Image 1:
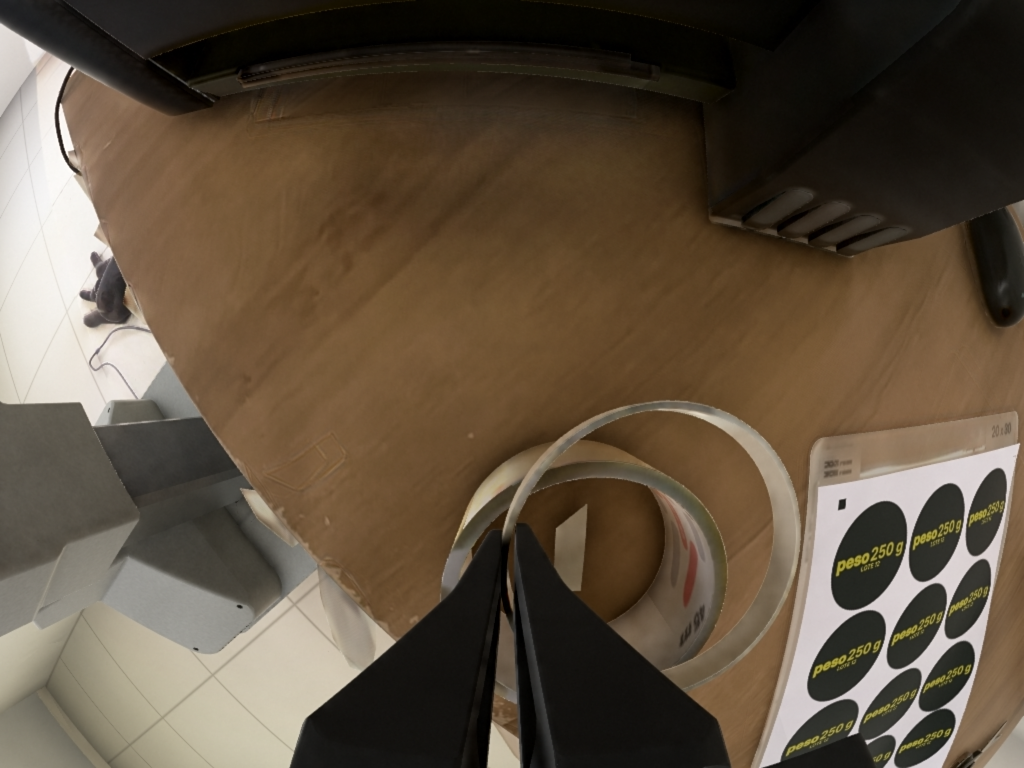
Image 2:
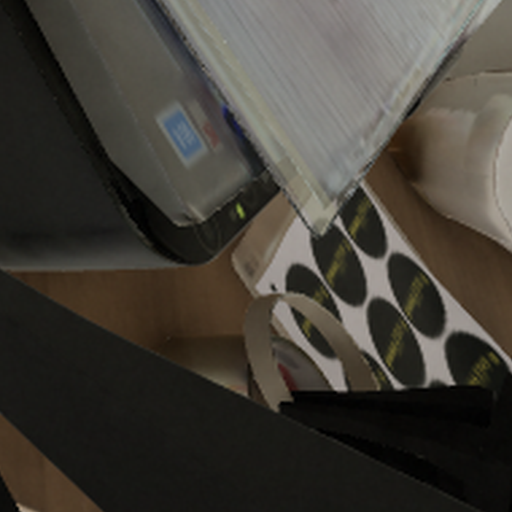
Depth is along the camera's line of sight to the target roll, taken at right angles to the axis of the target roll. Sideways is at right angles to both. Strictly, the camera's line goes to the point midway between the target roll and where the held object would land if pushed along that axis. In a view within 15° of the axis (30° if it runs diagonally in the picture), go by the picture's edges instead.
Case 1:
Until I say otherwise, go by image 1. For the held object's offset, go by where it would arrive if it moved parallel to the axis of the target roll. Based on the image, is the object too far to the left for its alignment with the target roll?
No
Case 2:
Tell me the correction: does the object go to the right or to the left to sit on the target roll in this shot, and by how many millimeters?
To the left, 23 millimeters
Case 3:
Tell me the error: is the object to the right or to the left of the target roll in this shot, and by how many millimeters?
To the right, 23 millimeters
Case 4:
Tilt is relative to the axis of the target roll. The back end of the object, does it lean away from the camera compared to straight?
No
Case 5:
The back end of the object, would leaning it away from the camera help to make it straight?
Yes
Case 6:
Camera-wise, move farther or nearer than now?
Farther
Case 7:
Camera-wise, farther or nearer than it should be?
Nearer
